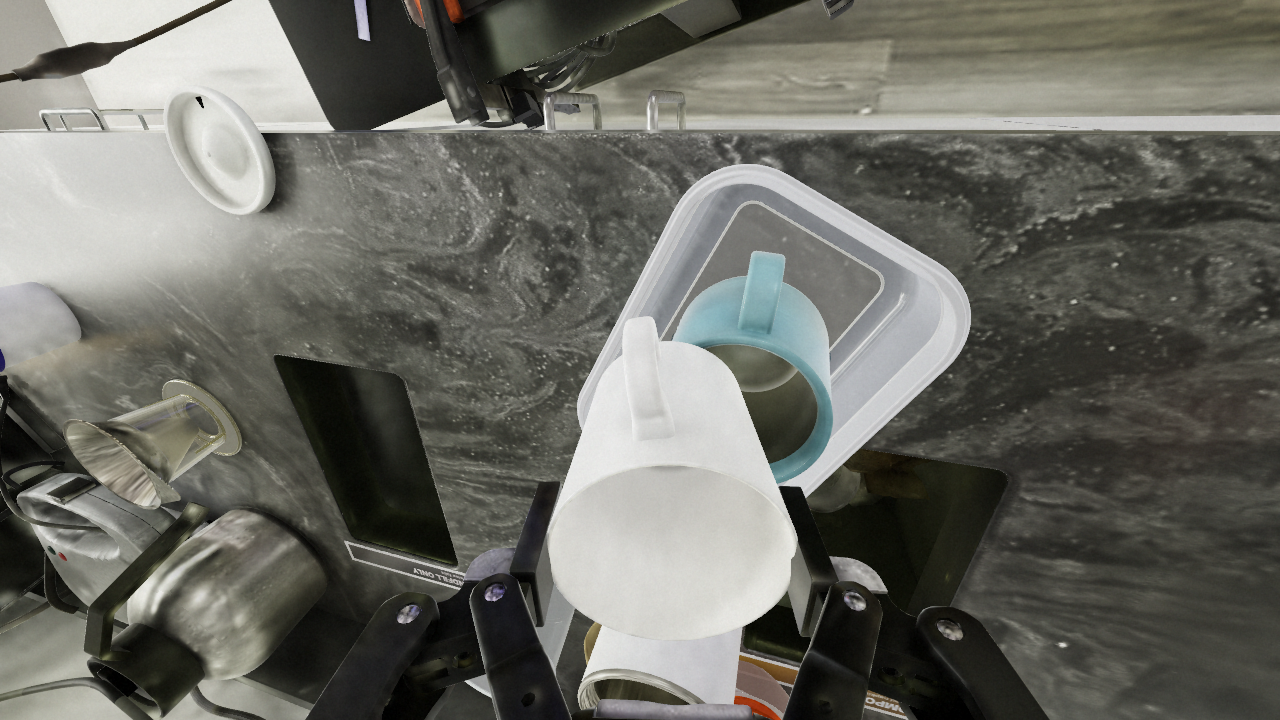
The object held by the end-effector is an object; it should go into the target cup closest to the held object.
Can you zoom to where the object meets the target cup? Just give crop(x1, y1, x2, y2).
crop(470, 230, 950, 710)
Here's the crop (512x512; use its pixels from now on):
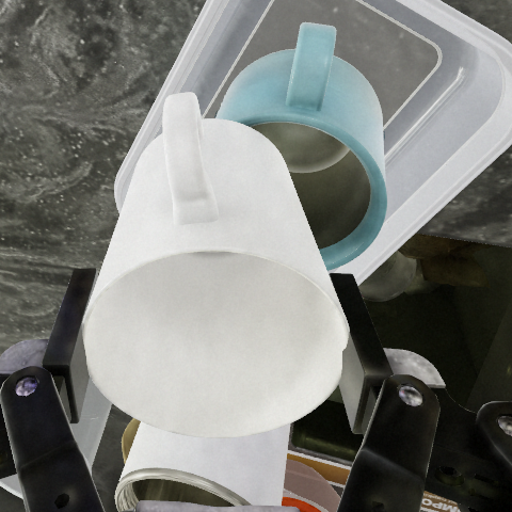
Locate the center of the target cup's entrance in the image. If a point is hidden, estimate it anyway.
(283, 201)
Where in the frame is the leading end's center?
(210, 189)
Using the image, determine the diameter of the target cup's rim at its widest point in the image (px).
183
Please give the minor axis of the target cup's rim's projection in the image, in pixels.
145
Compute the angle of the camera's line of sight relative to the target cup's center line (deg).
35
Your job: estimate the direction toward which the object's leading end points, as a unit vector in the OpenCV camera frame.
[0.04, -0.45, 0.89]
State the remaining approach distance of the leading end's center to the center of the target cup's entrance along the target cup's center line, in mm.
8.7 mm
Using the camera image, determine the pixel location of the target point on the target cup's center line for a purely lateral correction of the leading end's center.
(280, 213)
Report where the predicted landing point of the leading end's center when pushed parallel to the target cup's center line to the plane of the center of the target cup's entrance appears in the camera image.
(215, 178)
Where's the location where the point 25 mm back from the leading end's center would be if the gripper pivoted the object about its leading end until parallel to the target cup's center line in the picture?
(195, 225)
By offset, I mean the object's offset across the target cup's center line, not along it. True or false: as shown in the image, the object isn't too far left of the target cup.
False
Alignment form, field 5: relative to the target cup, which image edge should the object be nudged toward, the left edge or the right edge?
Right edge
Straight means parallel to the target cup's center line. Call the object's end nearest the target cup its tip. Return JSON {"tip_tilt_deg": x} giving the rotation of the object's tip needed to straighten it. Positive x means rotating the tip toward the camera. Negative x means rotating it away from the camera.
{"tip_tilt_deg": 5}
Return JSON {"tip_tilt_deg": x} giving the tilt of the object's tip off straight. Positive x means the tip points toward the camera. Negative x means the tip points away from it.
{"tip_tilt_deg": -5}
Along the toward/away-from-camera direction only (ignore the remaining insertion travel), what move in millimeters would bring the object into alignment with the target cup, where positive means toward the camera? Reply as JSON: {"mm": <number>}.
{"mm": -0.9}
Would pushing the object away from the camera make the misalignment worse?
No
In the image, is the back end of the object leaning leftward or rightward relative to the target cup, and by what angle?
Rightward, 13°
